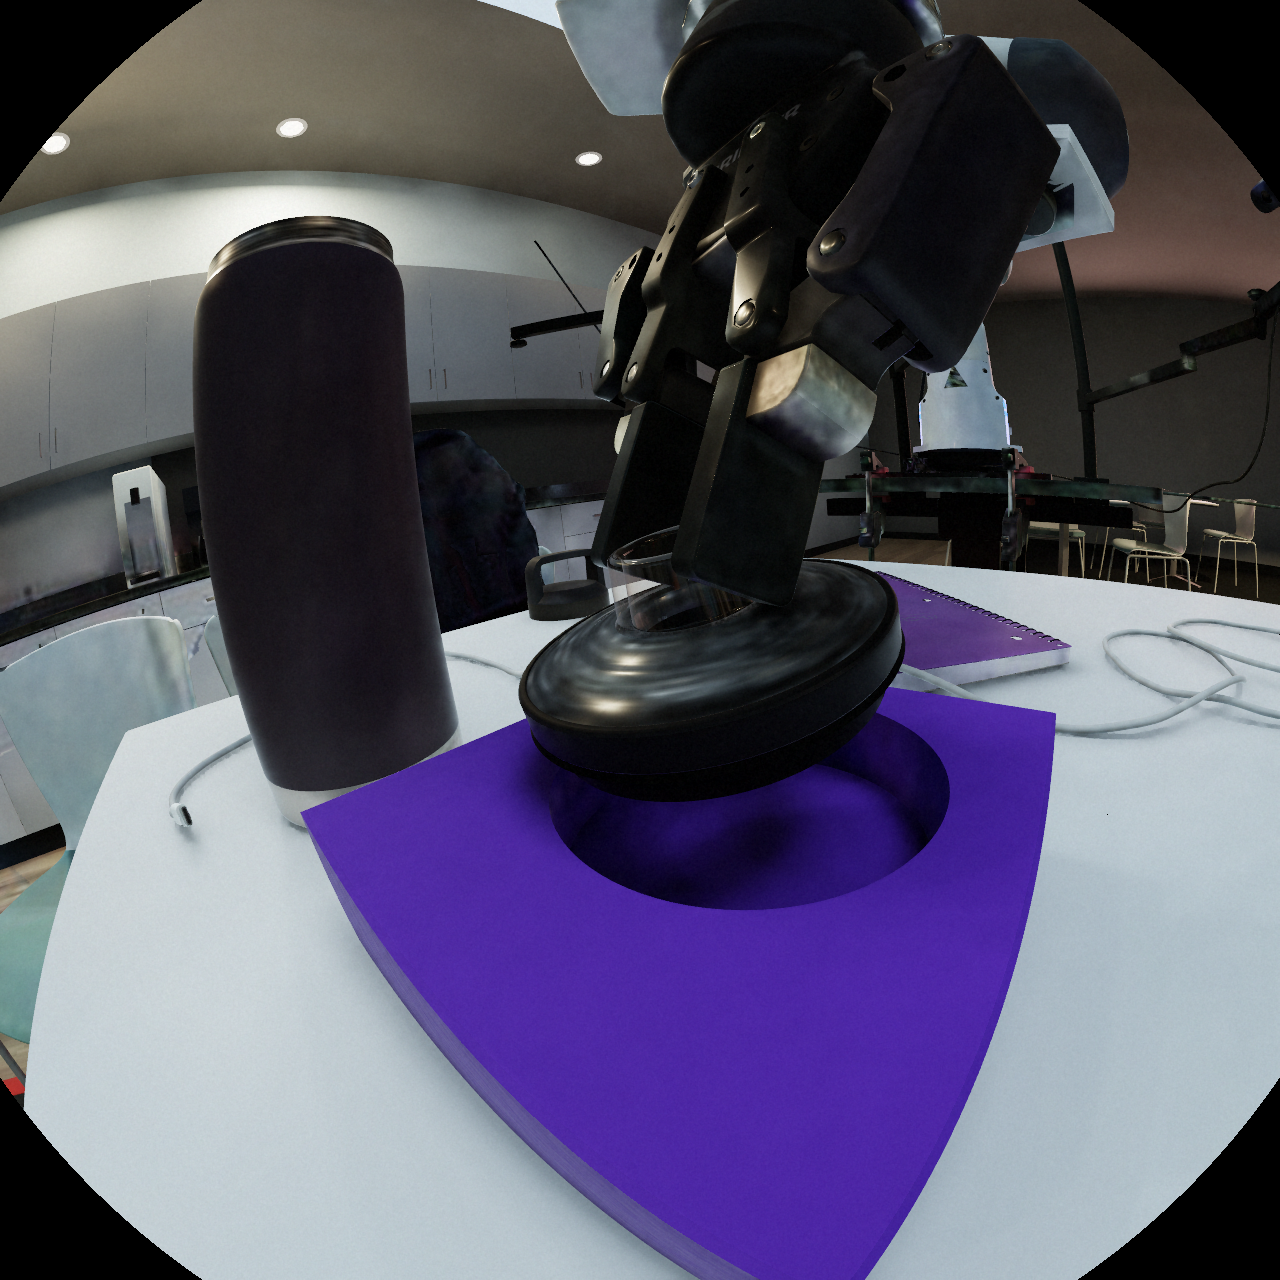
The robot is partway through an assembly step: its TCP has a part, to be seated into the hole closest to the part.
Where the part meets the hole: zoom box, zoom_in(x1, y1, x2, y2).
zoom_in(460, 430, 1120, 1090)
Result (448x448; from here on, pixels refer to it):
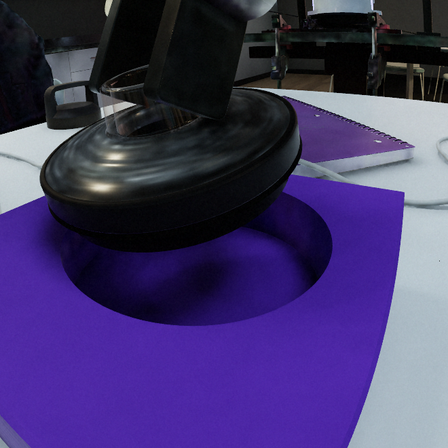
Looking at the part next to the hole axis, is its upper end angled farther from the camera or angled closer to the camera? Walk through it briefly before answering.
If it were straight, the part would be seen about 69° from end-on
It's seen about 63° from end-on
Its upper end leans 69 - 63 = 6° closer to the camera, so its bottom points farther from the camera
Final answer: Closer
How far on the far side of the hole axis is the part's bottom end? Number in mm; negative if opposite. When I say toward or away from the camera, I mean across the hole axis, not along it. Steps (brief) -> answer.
Bottom at (176, 177), hole at (196, 230)
Gap along the axis ≈ 14.6 mm
Pushed straight in, it lands at (178, 219)
Its miss has a component of 11.6 px farther from the camera
Scale that way ≈ 1.53 px/mm
Offset = 11.6 / 1.53 = 7.6 mm
Final answer: +7.6
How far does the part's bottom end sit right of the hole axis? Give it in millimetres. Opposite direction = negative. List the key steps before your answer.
Bottom at (176, 177), hole at (196, 230)
Gap along the axis ≈ 14.6 mm
Pushed straight in, it lands at (178, 219)
Its miss has a component of 17.9 px left
Scale that way ≈ 3.19 px/mm
Offset = 17.9 / 3.19 = 5.6 mm
Final answer: -5.6
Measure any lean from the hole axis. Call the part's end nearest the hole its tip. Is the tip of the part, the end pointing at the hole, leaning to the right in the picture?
Yes
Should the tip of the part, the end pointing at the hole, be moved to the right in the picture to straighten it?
No
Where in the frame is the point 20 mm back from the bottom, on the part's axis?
(159, 117)
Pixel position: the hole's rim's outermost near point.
(201, 325)
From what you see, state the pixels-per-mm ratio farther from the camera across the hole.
1.6
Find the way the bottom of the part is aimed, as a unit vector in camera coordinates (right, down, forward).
[0.29, 0.90, 0.34]
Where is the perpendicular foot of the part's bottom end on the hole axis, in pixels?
(195, 185)
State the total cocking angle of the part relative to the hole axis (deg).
12°
